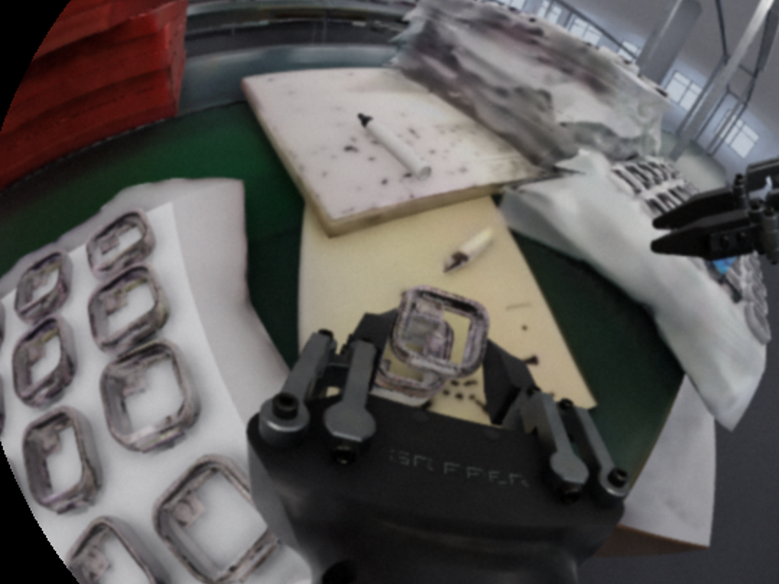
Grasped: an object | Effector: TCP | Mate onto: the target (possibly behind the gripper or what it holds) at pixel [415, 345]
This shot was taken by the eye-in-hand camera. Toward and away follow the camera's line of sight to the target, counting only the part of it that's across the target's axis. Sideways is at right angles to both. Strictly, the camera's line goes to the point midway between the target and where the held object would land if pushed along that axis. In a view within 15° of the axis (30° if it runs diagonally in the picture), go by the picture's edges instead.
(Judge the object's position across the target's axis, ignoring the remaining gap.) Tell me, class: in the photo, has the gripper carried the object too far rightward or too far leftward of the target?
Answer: It has carried it too far rightward.
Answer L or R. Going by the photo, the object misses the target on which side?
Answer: R
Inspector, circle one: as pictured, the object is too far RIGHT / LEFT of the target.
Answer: Right
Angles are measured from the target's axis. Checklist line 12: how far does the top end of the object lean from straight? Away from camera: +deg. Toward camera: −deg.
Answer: -11°
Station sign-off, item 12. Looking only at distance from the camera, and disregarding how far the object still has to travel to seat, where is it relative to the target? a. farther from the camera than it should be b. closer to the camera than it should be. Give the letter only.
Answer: a
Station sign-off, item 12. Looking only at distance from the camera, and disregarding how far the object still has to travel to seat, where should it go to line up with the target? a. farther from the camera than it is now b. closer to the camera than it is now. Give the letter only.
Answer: b
